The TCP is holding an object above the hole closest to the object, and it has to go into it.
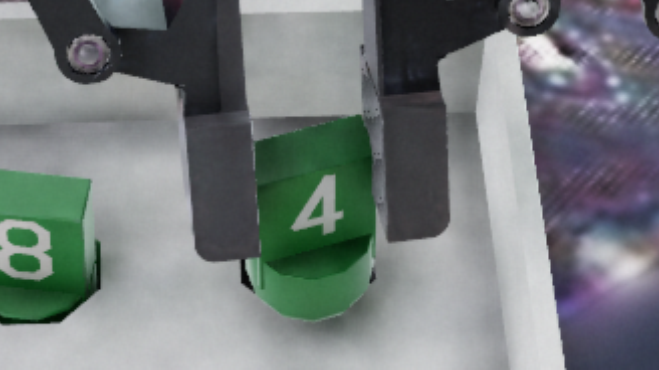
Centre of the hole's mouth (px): [306, 258]
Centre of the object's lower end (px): [310, 276]
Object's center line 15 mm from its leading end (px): [309, 207]
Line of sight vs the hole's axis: 36°
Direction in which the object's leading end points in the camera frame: [-0.04, 0.65, 0.76]
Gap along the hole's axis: 3.3 mm
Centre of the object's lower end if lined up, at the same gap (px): [307, 243]
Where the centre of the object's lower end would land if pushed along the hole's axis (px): [309, 290]
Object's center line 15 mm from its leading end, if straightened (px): [314, 206]
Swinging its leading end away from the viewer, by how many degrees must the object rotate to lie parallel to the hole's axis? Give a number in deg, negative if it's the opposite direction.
-1
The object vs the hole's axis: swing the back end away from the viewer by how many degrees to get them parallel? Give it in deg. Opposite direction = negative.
+1
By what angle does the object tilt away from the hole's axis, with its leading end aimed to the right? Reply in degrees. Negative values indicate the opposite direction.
+2
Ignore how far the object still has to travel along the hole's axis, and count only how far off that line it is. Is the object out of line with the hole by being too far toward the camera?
Yes
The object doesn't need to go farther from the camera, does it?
Yes, it does.
